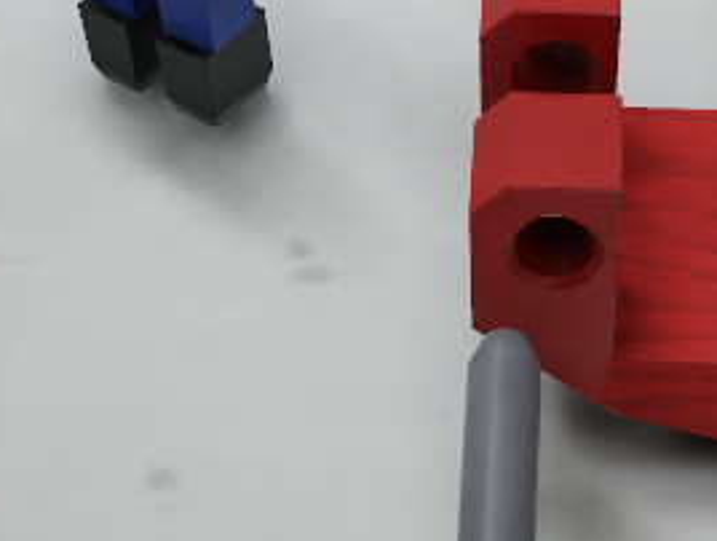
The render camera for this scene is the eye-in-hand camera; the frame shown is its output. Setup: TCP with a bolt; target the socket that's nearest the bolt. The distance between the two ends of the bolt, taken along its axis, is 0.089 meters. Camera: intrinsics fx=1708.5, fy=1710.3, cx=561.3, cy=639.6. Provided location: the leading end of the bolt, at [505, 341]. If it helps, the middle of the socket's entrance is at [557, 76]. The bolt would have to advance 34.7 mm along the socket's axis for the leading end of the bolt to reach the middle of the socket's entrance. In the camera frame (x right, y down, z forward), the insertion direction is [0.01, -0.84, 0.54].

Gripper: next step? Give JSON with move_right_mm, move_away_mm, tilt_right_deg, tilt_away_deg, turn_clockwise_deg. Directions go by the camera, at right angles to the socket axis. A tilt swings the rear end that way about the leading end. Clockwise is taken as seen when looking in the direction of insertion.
{"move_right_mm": 5.0, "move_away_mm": -7.3, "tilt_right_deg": 1, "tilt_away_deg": -2, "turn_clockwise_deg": 0}
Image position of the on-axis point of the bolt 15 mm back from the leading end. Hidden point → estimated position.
[500, 452]
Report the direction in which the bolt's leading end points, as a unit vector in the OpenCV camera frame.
[0.02, -0.86, 0.51]
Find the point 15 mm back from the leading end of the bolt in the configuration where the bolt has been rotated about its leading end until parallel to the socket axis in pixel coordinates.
[501, 449]
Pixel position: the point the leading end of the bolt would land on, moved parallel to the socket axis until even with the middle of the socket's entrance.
[513, 124]
